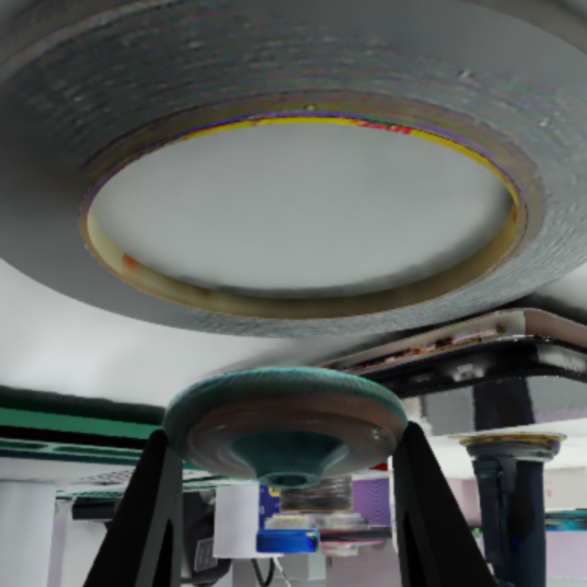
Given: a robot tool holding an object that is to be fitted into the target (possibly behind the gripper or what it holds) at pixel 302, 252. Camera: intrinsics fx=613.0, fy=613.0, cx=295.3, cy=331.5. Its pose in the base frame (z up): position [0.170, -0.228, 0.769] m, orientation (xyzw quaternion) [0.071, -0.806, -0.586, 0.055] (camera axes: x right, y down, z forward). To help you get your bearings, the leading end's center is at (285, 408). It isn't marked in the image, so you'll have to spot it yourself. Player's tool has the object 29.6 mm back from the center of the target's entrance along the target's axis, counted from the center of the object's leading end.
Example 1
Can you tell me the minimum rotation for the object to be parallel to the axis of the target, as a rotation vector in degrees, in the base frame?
[-11, -2, 0]
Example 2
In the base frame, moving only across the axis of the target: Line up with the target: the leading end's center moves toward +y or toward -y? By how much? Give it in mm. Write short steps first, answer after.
Move to the right ≈ 3.3 mm, along [-0.98, -0.18, 0.00]
Move away from the viewer ≈ -4.2 mm, along [-0.18, 0.98, 0.00]
y: 3.3 × -0.18 + -4.2 × 0.98 = -4.7 mm
Final answer: -y, 4.7 mm
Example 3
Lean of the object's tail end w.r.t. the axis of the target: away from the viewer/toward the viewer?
Toward
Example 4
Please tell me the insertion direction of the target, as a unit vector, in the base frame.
[0.00, 0.00, -1.00]
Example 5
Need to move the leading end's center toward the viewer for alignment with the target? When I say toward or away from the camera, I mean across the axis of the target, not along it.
Yes
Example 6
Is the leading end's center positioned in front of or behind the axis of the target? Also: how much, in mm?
Behind, 4.2 mm
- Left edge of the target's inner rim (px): (96, 253)
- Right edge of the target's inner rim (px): (507, 251)
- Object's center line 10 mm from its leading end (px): (285, 461)
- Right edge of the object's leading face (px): (396, 407)
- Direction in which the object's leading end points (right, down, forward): [-0.01, -0.87, 0.49]
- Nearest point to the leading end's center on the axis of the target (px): (303, 403)
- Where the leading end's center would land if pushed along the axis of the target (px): (285, 261)
